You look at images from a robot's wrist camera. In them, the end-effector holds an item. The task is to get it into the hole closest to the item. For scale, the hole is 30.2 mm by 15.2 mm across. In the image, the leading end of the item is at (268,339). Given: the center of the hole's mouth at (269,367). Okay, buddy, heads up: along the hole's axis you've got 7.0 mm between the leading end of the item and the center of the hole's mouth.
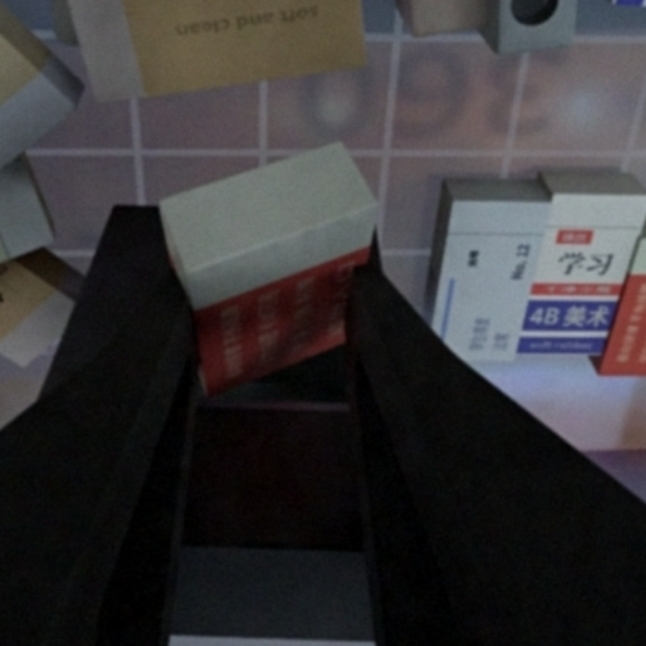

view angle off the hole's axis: 45 degrees
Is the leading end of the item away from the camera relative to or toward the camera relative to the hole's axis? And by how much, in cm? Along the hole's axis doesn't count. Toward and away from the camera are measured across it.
toward, 0.01 cm
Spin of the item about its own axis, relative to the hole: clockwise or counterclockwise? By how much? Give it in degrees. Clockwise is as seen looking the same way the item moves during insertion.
counterclockwise, 24 degrees
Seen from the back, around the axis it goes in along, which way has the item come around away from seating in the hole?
Counterclockwise
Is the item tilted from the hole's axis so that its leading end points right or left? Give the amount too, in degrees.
0 degrees
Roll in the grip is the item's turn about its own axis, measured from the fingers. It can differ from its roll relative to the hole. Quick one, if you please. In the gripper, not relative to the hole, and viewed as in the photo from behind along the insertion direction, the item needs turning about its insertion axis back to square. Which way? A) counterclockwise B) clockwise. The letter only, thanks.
B
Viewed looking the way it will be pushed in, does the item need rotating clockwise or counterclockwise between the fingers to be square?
clockwise
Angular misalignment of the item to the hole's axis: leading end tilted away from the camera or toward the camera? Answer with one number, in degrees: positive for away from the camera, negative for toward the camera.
23
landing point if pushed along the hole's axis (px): (268,368)
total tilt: 23 degrees
